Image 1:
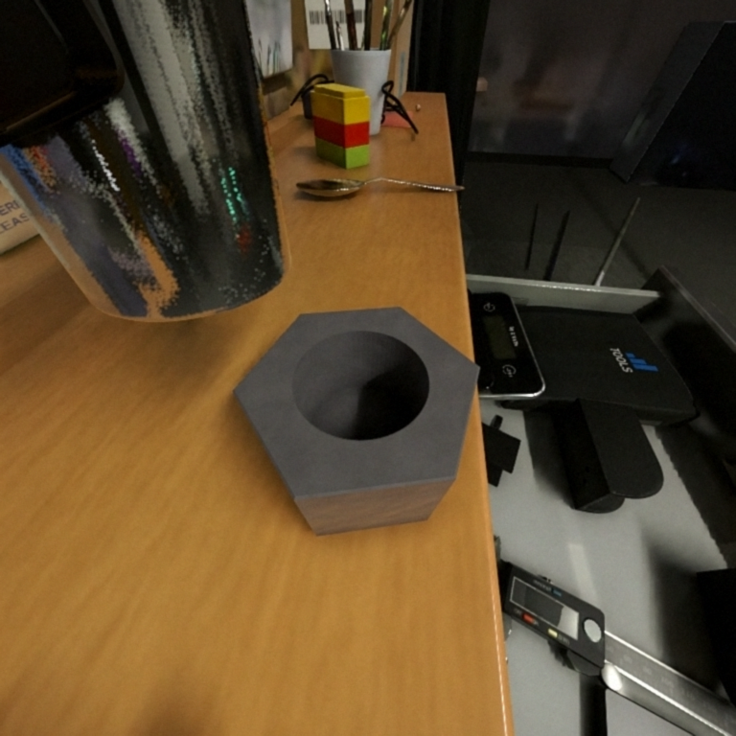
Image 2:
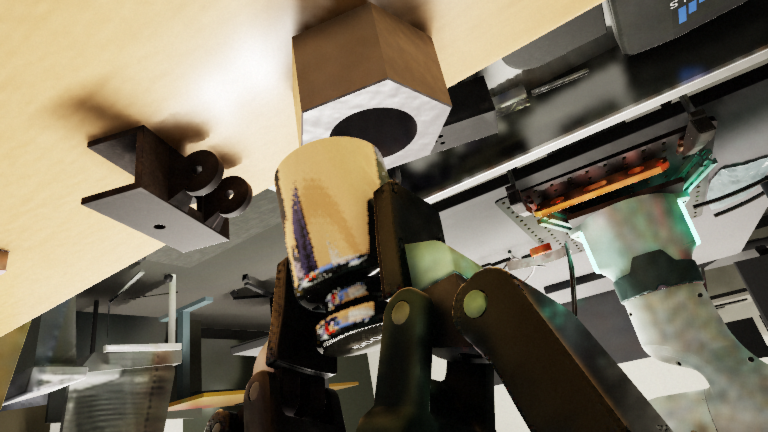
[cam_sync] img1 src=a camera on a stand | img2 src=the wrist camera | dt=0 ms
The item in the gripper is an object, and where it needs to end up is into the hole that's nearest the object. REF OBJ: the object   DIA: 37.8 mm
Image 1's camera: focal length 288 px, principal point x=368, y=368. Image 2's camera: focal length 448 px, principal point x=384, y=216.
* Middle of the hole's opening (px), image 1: x=360, y=377
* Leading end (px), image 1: x=201, y=273
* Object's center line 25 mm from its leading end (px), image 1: x=137, y=116
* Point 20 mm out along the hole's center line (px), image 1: x=360, y=323
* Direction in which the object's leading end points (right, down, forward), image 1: [-0.01, 0.73, 0.68]
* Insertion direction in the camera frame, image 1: [-0.01, 0.64, 0.76]
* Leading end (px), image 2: x=329, y=171
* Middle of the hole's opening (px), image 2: x=373, y=136
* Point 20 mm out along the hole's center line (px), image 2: x=381, y=176
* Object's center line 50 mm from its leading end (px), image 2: x=364, y=307
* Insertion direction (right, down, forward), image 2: [-0.18, -0.90, 0.41]
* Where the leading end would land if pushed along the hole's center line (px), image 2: x=319, y=102
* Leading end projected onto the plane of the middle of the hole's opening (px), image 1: x=245, y=366
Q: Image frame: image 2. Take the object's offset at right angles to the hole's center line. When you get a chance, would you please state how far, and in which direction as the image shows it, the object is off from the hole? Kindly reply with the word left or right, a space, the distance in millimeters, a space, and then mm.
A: left 18.9 mm
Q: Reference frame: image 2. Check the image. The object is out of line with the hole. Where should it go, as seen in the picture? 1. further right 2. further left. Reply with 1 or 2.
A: 1
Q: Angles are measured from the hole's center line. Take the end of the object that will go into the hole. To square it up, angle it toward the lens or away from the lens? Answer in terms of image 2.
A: Toward the lens
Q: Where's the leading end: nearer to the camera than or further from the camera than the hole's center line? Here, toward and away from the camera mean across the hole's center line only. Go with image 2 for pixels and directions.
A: Nearer
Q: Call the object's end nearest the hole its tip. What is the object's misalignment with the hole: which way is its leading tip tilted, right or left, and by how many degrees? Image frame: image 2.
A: Left, 5 degrees
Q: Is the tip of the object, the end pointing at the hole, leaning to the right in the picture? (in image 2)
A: No
